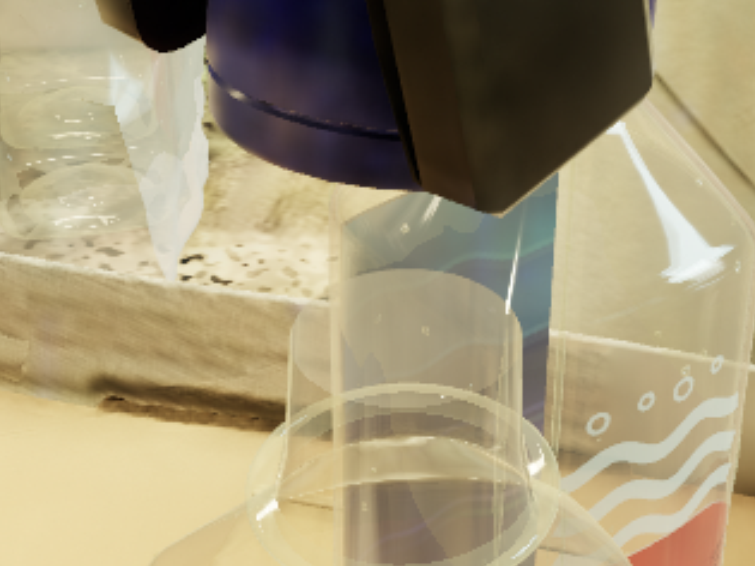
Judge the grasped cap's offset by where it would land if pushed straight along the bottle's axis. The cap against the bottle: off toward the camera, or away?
toward the camera
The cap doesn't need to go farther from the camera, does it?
Yes, it does.
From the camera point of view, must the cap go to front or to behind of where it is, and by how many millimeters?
To behind, 7.2 mm
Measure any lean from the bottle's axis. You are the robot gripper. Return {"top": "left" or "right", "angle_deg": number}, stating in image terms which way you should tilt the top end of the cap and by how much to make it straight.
{"top": "left", "angle_deg": 6}
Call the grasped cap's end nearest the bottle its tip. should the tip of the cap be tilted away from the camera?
yes
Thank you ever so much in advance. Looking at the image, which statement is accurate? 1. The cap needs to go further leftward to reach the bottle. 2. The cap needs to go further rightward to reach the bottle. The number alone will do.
2
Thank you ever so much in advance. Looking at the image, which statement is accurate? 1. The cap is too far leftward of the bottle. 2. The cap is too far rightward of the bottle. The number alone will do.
1
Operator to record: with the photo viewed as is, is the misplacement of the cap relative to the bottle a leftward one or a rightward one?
Leftward
